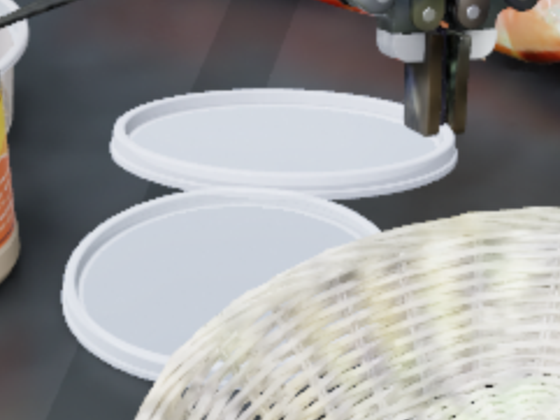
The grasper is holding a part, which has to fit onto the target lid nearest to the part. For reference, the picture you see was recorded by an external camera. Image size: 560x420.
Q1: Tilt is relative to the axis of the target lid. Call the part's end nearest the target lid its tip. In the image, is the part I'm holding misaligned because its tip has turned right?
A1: No
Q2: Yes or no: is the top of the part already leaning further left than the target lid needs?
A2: no
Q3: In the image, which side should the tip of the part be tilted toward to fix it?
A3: Right
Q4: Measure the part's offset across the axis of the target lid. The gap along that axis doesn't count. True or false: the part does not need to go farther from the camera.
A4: True
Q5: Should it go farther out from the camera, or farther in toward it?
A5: Farther in toward the camera, 17.4 mm.
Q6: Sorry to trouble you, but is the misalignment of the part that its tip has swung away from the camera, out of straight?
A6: No
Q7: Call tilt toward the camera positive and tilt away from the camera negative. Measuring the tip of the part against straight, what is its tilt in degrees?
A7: +14°
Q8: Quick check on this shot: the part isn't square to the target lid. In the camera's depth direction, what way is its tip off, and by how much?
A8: Toward the camera, 14°
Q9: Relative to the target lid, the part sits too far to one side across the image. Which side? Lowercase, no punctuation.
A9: right
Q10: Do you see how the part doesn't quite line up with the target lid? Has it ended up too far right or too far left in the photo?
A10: It's ended up too far right.
